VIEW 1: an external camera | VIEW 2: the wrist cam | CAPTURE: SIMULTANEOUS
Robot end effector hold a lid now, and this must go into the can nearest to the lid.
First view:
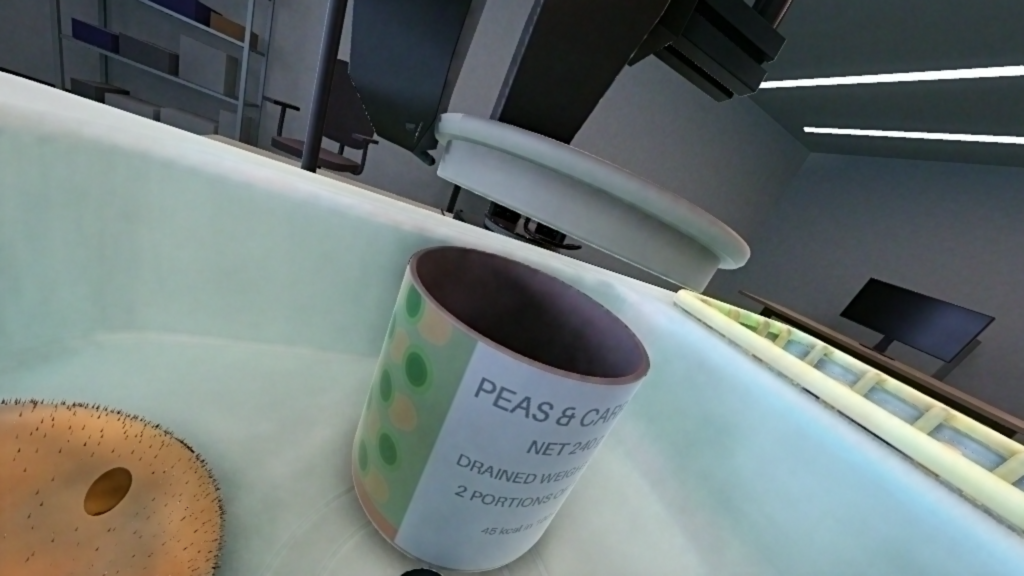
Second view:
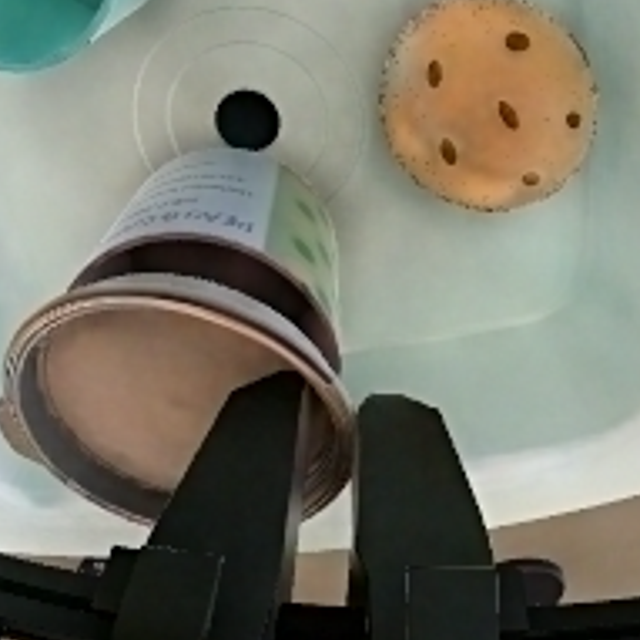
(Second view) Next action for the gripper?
Tilt the lid's back end 6° nearer to the camera, pivoting on its leading end. Move the lid 0.006 m further from the camera. Then slide it straight in.
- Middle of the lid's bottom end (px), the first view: (563, 232)
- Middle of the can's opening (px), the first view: (533, 297)
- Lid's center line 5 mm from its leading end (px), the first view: (573, 211)
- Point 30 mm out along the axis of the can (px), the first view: (586, 183)
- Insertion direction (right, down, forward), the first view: [-0.38, 0.87, 0.32]
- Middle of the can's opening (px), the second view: (193, 365)
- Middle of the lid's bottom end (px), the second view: (182, 403)
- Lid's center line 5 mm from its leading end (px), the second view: (176, 423)
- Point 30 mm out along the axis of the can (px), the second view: (163, 466)
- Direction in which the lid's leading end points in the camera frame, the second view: [0.16, -0.55, 0.82]
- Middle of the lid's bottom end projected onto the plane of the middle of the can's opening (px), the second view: (199, 345)
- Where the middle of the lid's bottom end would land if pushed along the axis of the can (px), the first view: (530, 304)
